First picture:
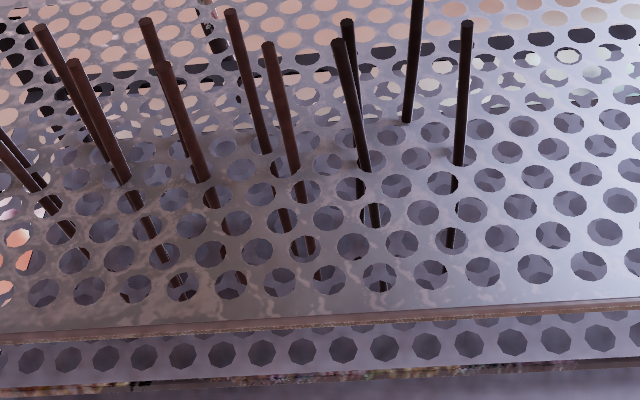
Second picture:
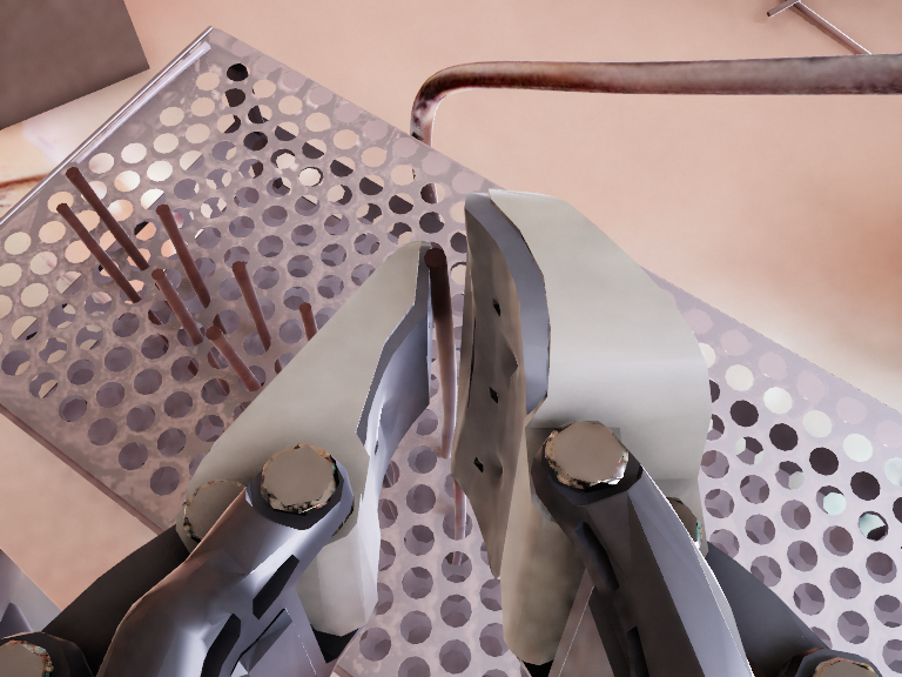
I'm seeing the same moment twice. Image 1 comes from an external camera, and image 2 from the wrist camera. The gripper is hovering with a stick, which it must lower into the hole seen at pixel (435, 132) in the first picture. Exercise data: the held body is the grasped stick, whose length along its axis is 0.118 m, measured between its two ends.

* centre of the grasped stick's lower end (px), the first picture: (406, 119)
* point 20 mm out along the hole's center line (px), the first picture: (437, 77)
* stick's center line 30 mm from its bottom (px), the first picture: (410, 37)
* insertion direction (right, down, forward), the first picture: [0.11, 0.60, 0.79]
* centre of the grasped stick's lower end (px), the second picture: (446, 454)
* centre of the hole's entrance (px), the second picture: (458, 484)
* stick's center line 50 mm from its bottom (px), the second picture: (443, 400)
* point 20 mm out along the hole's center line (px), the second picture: (459, 464)
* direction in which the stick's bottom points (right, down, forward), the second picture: [0.01, 0.36, 0.93]
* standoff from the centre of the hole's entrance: 0.0008 m
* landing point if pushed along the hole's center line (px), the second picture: (446, 454)
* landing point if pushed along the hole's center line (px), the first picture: (406, 121)

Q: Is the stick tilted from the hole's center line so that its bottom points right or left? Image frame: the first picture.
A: left

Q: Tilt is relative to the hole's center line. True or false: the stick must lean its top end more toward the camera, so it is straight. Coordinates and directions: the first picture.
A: False

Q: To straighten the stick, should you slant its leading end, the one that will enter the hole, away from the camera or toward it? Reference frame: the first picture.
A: toward

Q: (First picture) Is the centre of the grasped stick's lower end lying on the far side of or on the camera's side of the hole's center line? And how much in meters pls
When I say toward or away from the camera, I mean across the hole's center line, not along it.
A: far side, 0.0040 m

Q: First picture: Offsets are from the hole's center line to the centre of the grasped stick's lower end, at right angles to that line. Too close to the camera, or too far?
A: Too far.

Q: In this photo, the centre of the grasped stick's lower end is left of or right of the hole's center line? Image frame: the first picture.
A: left

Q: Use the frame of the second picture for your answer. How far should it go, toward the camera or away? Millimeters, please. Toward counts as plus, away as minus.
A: +8.2 mm

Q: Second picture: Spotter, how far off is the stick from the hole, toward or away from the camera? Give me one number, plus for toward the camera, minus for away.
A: -8.2 mm
